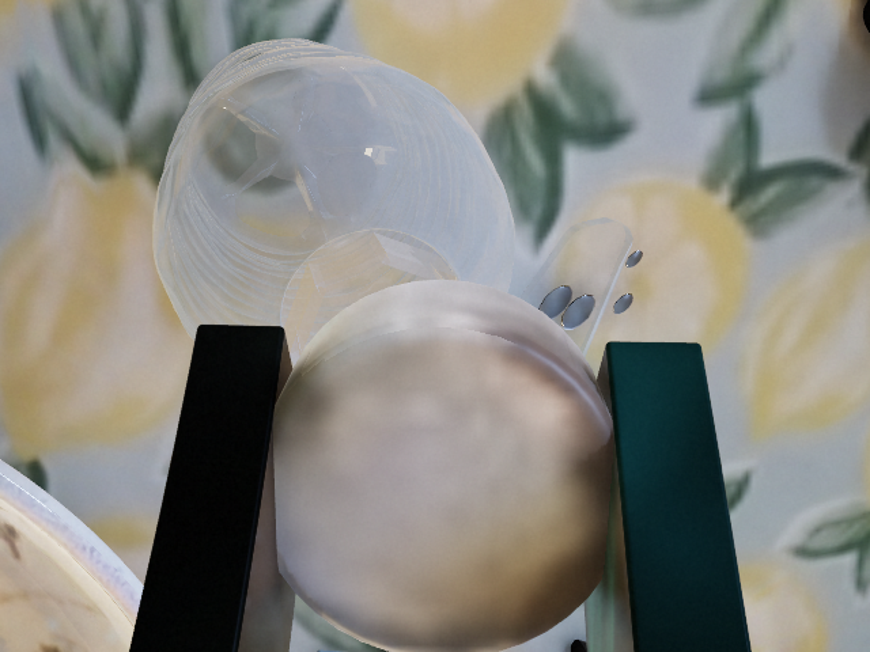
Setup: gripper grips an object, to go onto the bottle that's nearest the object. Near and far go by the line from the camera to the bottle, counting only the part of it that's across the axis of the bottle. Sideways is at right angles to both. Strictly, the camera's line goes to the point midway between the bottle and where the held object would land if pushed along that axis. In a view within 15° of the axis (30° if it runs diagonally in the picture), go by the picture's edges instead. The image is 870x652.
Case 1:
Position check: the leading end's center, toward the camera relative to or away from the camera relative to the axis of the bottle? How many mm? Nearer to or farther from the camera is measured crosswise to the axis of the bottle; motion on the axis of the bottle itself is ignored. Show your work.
Leading end at [443, 431], bottle at [388, 347]
Gap along the axis ≈ 30.8 mm
Pushed straight on, it lands at [388, 322]
Its miss has a component of 23.2 px toward the camera
Scale that way ≈ 7.9 px/mm
Offset = 23.2 / 7.9 = 2.9 mm
Final answer: 2.9 mm toward
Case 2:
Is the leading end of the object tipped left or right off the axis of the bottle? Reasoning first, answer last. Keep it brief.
Leading end at [443, 431]
10 mm back along its center line: [442, 482]
If it were straight, that would be at [470, 484]
The difference has a component of 24.9 px left
At about 12.84 px/mm, that's 24.9 / 12.84 = 1.9 mm
Its back end leans asin(1.9 / 10) = 11° that way, so its leading end points right
Final answer: right
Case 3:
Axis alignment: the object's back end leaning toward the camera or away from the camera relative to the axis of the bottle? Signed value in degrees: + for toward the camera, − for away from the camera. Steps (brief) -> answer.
Leading end at [443, 431]
10 mm back along its center line: [442, 482]
If it were straight, that would be at [470, 484]
The difference has a component of 12.6 px toward the camera
At about 11.15 px/mm, that's 12.6 / 11.15 = 1.1 mm
Its back end leans asin(1.1 / 10) = 6° that way, so its leading end points away from the camera
Final answer: 6
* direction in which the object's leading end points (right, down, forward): [0.02, -0.30, 0.95]
